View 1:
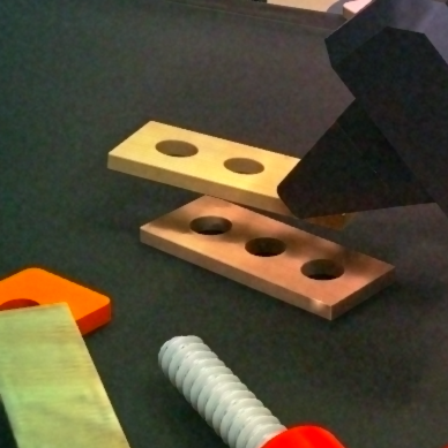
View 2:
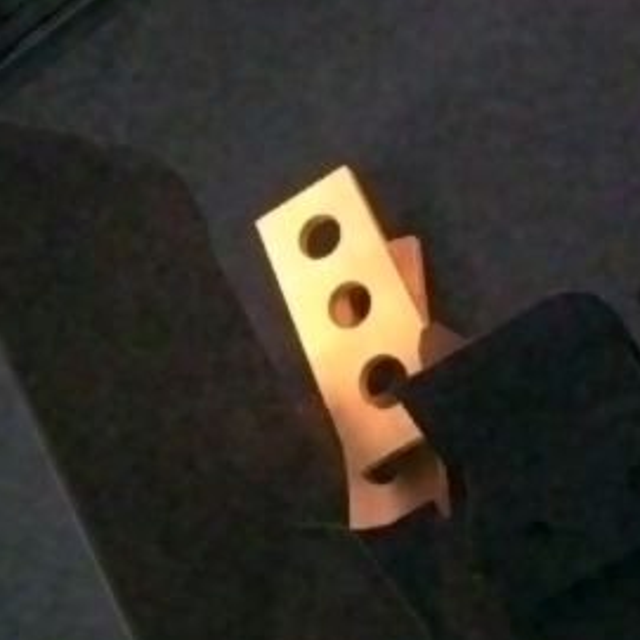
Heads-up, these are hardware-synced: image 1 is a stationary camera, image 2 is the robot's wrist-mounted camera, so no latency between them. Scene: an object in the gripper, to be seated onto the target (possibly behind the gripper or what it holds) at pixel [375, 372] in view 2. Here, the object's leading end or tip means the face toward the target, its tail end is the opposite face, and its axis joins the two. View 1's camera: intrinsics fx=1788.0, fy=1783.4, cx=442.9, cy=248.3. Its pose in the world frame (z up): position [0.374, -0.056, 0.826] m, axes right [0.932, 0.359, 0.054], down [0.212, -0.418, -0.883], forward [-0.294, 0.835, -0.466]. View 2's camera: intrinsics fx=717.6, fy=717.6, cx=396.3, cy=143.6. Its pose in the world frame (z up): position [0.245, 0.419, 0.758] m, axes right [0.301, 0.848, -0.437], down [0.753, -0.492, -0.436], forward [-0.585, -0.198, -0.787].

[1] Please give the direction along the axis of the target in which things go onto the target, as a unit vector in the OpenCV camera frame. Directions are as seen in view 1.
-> [-0.05, 0.88, 0.47]

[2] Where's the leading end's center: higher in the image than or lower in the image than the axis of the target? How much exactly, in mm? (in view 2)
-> 12 mm higher

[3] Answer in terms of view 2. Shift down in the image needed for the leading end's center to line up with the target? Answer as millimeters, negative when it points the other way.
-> 12

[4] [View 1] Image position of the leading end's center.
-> (241, 181)

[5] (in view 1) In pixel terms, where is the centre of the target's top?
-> (266, 246)

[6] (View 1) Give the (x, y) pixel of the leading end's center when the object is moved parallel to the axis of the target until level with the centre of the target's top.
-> (241, 229)

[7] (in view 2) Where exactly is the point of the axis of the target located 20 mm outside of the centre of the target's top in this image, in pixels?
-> (336, 356)

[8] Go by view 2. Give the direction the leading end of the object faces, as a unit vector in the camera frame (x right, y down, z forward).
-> [0.35, 0.41, 0.84]

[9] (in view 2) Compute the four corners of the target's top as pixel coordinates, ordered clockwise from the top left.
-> (320, 259), (413, 232), (445, 518), (330, 534)

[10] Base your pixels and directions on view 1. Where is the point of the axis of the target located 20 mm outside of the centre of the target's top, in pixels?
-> (266, 183)

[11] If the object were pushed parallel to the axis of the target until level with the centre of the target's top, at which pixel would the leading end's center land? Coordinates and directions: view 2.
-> (383, 323)

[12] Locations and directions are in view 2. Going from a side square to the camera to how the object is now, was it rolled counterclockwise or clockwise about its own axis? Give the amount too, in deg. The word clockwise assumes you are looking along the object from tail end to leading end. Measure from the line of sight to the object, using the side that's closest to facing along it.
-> 34° clockwise

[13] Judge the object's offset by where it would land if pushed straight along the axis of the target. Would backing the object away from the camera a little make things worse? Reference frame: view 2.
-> Yes

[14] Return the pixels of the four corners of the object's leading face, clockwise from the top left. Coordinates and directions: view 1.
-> (105, 169), (149, 135), (374, 193), (342, 231)

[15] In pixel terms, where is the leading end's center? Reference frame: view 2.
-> (356, 309)

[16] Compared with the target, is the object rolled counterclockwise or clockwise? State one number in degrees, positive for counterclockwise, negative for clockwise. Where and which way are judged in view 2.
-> 19

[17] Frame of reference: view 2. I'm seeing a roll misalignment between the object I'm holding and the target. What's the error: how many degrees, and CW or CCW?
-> 19° CCW

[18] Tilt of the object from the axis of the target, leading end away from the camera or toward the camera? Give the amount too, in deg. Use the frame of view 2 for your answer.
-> 6° away

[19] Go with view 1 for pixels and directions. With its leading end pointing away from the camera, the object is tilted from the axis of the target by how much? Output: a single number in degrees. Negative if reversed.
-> -2

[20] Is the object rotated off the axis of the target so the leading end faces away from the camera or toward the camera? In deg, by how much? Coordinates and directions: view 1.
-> 2° toward
